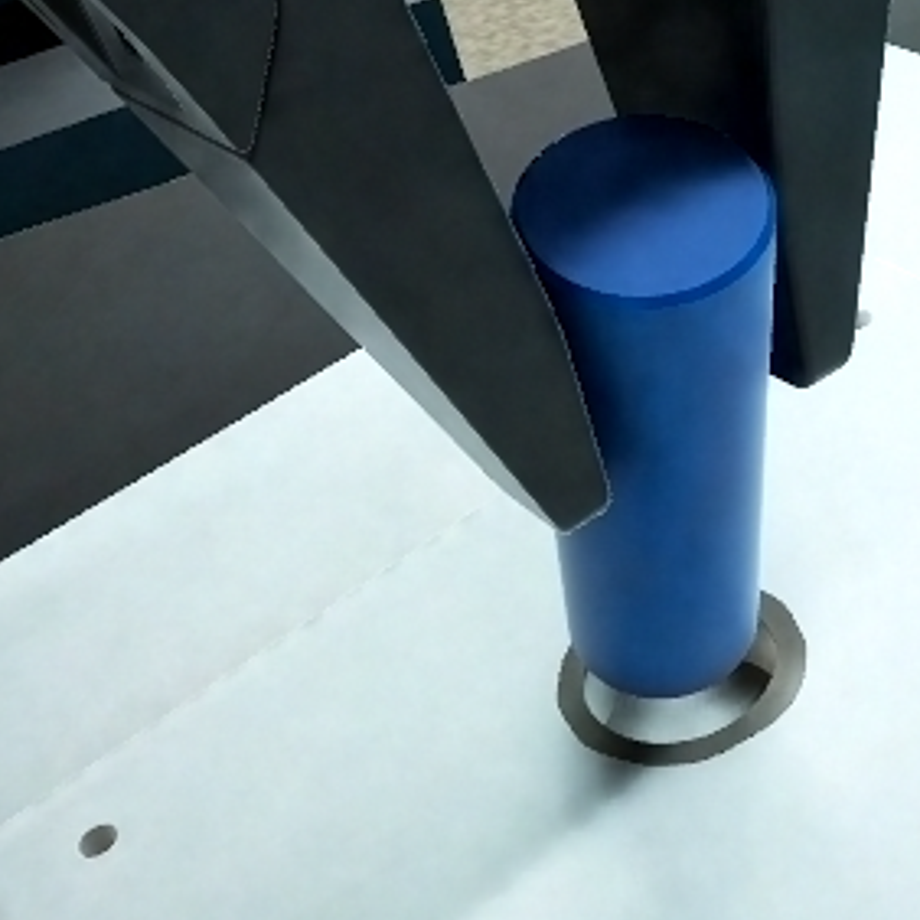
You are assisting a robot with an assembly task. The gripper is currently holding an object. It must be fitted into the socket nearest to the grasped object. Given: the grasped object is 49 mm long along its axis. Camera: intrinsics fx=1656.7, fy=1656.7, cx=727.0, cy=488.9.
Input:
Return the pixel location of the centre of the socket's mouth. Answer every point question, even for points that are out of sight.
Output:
(679, 665)
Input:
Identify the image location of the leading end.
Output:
(662, 616)
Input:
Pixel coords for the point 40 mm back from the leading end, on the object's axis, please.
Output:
(647, 305)
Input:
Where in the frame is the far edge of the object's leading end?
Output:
(643, 538)
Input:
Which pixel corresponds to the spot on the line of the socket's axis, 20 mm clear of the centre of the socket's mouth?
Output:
(629, 494)
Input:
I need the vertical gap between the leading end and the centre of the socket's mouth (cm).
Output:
0.6 cm
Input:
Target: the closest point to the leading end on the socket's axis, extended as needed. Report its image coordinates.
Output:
(665, 617)
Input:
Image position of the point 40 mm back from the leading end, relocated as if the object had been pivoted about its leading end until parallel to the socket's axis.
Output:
(544, 212)
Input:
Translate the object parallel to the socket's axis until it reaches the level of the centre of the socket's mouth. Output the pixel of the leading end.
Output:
(676, 665)
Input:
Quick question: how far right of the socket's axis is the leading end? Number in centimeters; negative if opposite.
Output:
0.0
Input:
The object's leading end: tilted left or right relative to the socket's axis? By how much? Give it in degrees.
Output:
Left, 6.7°
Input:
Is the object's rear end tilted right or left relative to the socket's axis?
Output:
Right
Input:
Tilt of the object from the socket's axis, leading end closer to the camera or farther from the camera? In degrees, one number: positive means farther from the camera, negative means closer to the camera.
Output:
16.9
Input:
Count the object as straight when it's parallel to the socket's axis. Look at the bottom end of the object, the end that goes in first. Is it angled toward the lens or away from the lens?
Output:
away
